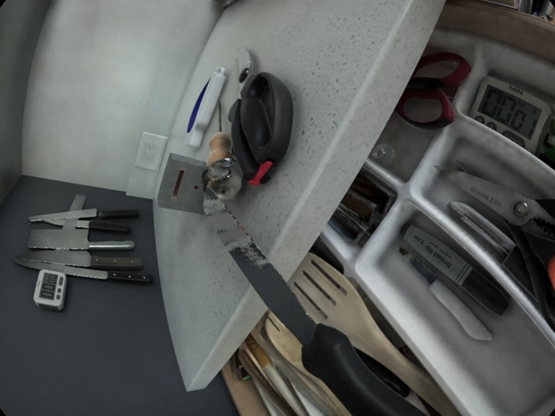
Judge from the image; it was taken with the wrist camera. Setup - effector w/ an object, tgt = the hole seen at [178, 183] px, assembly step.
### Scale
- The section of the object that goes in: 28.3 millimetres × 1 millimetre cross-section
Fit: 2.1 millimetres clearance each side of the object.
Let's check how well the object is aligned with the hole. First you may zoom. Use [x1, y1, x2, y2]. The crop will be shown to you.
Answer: [130, 100, 320, 290]
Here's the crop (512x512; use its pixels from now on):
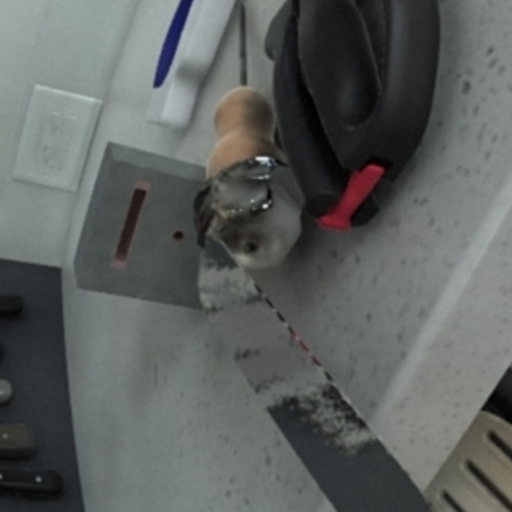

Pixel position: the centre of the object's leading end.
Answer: (200, 260)

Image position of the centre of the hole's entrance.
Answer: (129, 225)

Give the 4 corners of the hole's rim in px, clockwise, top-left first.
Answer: (135, 187), (147, 190), (125, 261), (113, 259)

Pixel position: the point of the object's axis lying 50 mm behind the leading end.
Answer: (263, 350)

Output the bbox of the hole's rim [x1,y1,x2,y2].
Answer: [113, 187, 147, 261]

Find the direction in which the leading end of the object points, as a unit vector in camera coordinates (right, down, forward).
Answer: [-0.56, -0.53, 0.63]

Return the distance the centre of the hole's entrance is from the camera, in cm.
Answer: 27.0 cm

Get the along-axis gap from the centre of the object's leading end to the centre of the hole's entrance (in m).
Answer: 0.0595 m

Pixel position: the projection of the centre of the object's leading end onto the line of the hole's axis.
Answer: (153, 293)

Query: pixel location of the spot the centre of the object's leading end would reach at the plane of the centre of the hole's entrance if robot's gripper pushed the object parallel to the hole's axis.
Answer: (168, 199)

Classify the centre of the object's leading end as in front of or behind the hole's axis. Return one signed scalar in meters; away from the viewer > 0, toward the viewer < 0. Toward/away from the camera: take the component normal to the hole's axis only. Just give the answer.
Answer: -0.0036

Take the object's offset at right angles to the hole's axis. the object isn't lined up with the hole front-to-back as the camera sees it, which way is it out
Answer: forward, toward the camera

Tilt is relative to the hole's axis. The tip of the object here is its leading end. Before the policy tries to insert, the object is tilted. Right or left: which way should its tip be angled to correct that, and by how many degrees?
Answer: Right, 4.0 degrees

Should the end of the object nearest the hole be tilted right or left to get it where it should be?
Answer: right

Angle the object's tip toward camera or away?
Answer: away

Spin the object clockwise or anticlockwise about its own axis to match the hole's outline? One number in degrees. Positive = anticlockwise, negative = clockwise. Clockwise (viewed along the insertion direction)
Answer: -11.9

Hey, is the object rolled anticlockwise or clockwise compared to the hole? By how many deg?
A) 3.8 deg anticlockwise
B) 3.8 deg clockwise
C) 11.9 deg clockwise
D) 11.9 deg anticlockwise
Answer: D
